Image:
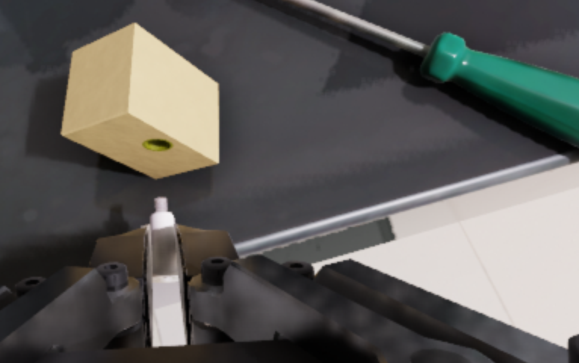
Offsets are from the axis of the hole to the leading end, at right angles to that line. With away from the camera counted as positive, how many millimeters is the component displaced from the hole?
2 mm
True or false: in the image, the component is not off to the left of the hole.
True
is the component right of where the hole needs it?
yes
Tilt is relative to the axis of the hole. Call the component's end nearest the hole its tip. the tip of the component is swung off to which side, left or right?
left
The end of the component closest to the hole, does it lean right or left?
It leans left.
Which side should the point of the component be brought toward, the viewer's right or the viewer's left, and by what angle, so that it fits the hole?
The viewer's right, 5°
